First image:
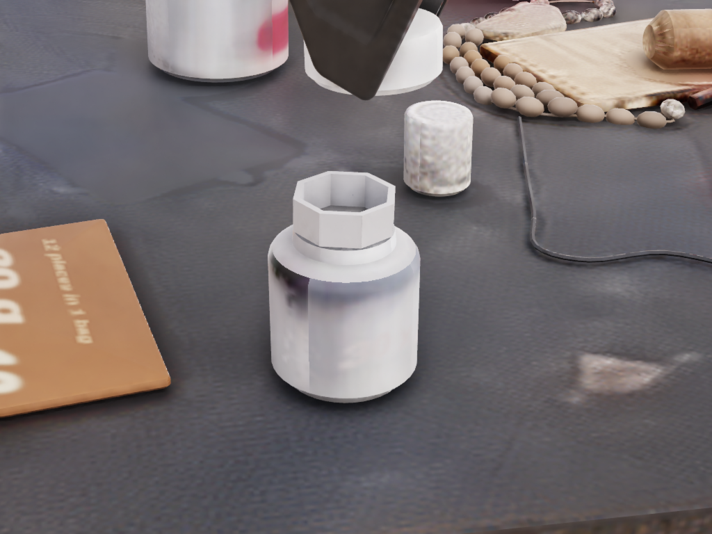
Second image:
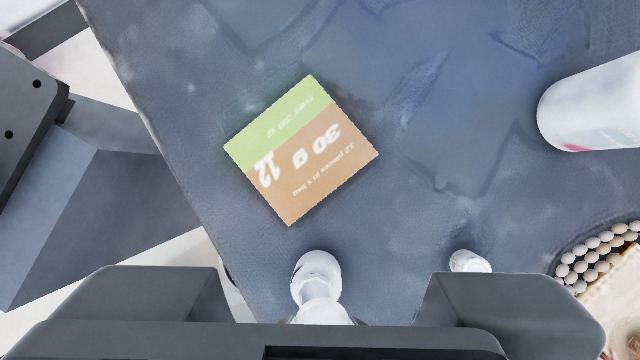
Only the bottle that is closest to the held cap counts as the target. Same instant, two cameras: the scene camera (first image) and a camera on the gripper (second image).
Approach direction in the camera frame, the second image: [0.02, -0.03, 1.00]

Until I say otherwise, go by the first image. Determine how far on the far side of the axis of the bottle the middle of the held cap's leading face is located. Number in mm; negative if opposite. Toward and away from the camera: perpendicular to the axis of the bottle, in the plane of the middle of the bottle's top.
3.2

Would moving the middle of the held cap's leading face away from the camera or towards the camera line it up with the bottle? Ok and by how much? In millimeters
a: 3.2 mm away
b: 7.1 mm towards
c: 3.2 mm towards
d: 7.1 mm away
c
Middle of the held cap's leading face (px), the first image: (373, 75)
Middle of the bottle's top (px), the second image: (314, 295)
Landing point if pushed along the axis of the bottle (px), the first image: (370, 186)
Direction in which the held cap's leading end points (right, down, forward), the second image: [0.02, 0.01, 1.00]

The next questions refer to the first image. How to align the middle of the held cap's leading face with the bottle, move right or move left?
Left

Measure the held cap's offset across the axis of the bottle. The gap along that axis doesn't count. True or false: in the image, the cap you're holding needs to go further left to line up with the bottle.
True
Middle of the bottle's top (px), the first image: (344, 192)

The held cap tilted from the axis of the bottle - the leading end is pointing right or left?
Right

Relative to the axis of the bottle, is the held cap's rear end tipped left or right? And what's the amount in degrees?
Left, 2°
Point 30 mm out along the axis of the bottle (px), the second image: (312, 321)
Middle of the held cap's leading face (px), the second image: (322, 324)
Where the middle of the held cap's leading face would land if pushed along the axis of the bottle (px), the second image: (322, 302)

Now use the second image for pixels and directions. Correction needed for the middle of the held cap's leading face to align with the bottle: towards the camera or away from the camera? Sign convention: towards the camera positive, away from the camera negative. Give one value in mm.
3.7

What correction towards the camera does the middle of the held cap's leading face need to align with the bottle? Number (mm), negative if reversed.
3.7
